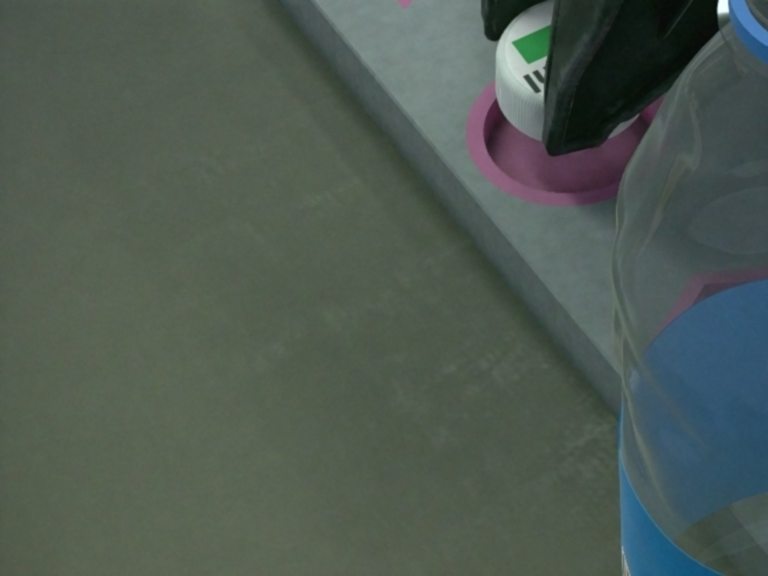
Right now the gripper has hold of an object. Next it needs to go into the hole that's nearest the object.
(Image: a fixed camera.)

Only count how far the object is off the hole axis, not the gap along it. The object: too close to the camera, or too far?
Too far
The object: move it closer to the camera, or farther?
Closer
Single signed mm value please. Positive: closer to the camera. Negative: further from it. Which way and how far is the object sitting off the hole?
-1.7
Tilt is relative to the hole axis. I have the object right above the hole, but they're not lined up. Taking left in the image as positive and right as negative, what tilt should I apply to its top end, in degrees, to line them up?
2°
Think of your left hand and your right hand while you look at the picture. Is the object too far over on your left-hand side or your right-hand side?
It's too far over on the right-hand side.
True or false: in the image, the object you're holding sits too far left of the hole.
False
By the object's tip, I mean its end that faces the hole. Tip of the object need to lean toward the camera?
Yes
